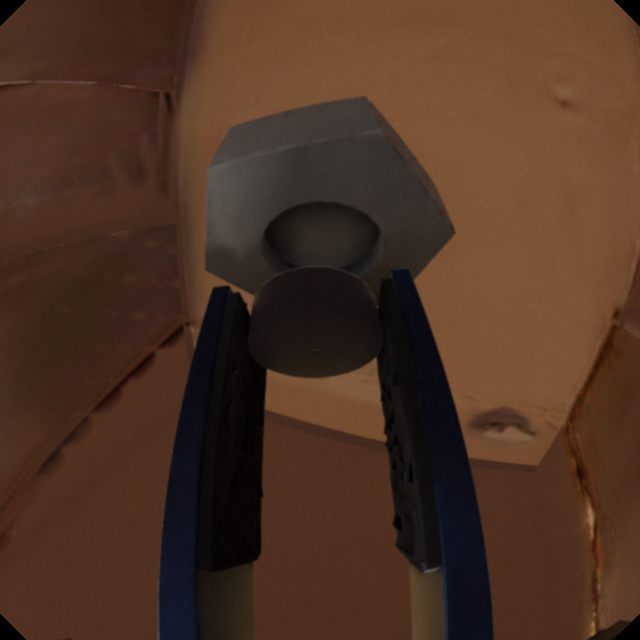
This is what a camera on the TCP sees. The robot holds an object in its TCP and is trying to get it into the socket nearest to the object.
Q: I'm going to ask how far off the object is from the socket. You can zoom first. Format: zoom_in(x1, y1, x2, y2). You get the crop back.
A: zoom_in(230, 120, 500, 390)
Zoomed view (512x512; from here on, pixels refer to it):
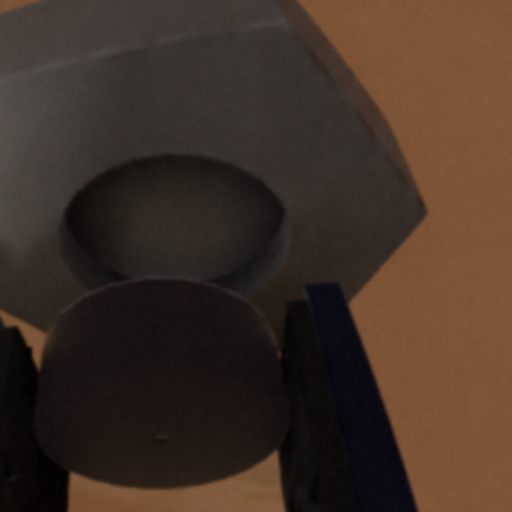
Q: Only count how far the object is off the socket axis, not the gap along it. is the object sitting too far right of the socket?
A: no
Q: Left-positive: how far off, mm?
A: 2 mm
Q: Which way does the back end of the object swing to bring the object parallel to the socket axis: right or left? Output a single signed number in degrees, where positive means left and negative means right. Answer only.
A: +2
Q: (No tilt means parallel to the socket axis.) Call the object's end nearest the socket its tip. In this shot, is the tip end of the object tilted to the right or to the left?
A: It's tilted to the left.
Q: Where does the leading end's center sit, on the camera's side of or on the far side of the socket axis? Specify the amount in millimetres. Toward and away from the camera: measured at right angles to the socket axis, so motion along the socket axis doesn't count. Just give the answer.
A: 0 mm
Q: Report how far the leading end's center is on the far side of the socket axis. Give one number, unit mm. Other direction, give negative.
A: 0
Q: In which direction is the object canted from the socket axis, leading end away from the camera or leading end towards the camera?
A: away
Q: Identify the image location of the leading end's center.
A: x=159, y=358
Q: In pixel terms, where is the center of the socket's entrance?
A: x=175, y=246
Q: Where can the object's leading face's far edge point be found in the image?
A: x=161, y=419
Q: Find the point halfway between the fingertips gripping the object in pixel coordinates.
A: x=162, y=380
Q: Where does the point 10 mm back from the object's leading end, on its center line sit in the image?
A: x=161, y=431
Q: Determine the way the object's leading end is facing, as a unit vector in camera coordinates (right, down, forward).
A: [-0.03, -0.82, 0.57]
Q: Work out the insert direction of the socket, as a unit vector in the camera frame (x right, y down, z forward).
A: [0.00, -0.87, 0.50]
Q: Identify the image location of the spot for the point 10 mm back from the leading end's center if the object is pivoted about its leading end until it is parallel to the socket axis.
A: x=159, y=435
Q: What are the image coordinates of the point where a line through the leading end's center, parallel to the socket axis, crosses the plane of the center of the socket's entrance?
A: x=161, y=245
